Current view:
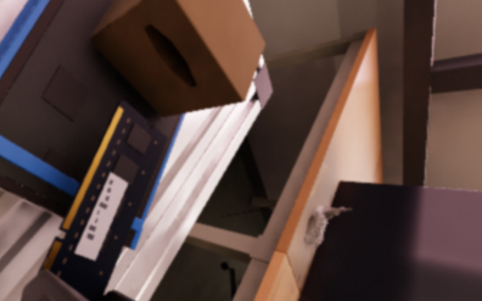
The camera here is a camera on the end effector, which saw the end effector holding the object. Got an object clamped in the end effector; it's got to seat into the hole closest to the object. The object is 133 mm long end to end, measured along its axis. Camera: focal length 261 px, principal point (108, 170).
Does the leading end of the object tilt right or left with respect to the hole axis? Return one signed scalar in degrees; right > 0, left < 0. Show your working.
Leading end at (145, 119)
50 mm back along its center line: (97, 229)
If it were straight, that would be at (93, 227)
The difference has a component of 4.1 px right
At about 2.64 px/mm, that's 4.1 / 2.64 = 1.6 mm
Its back end leans asin(1.6 / 50) = 2° that way, so its leading end points left
So: -2
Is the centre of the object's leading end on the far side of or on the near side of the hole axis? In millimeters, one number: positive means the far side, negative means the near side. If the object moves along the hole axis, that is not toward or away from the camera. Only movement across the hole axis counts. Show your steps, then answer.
Leading end at (145, 119), hole at (172, 58)
Gap along the axis ≈ 27.6 mm
Pushed straight in, it lands at (168, 70)
Its miss has a component of 13.1 px to the far side
Scale that way ≈ 1.66 px/mm
Offset = 13.1 / 1.66 = 7.9 mm
So: +7.9
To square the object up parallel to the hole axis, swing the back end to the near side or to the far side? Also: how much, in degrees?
5° to the near side
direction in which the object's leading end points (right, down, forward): [0.40, -0.89, 0.21]
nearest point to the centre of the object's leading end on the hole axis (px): (148, 109)
